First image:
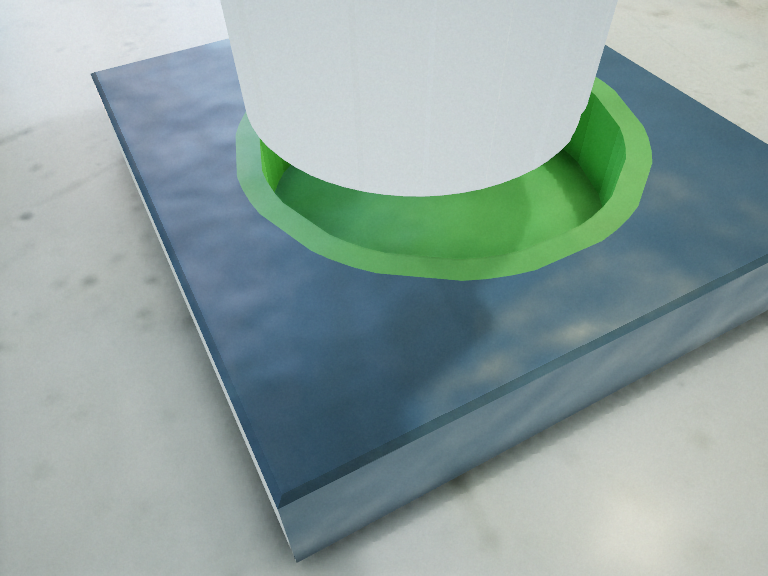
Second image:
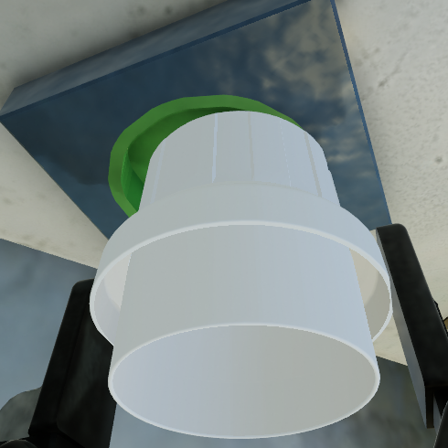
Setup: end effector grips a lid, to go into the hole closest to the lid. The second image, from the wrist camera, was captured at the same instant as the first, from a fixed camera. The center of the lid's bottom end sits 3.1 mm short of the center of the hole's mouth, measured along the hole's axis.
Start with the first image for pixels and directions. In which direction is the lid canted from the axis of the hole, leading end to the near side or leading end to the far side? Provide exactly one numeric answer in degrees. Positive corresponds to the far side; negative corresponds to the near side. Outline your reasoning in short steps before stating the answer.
Leading end at [413, 92]
10 mm back along its center line: [415, 37]
If it were straight, that would be at [414, 37]
The difference has a component of 0.4 px to the near side
At about 2.92 px/mm, that's 0.4 / 2.92 = 0.1 mm
Its rear end leans asin(0.1 / 10) = 1° that way, so its leading end points to the far side
Answer: 1
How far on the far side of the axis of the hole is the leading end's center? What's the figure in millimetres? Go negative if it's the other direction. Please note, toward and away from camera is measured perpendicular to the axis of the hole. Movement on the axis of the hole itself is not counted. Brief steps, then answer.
The first image: leading end at [413, 92], hole at [439, 130]
The second image: leading end at [238, 182], hole at [214, 183]
Let g be the gap along the axis, d the offset away from the first image's camera, and s the offset to the right in the first image
s ≈ -4.6 mm
In the first image it looks 6.4 mm out along the axis: 0.83 g + 0.56 d + 0.01 s = 6.4
In the second image it looks 7.5 mm across the axis (right is positive): 0.99 d - 0.15 s = 7.5
Solving: g = 3.1 mm, d = 6.9 mm
Answer: 6.9
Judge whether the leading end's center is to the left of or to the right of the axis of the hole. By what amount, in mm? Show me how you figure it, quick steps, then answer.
Leading end at [413, 92], hole at [439, 130]
Gap along the axis ≈ 3.1 mm
Pushed straight in, it lands at [413, 107]
Its miss has a component of 26.3 px left
Scale that way ≈ 5.72 px/mm
Offset = 26.3 / 5.72 = 4.6 mm
Answer: 4.6 mm left
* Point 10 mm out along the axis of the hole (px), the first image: [442, 77]
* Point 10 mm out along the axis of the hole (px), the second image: [214, 205]
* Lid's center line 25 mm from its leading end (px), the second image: [239, 244]
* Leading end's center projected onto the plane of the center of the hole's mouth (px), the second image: [237, 175]
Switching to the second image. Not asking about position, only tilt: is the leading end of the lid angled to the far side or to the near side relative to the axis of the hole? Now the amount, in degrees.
0 deg
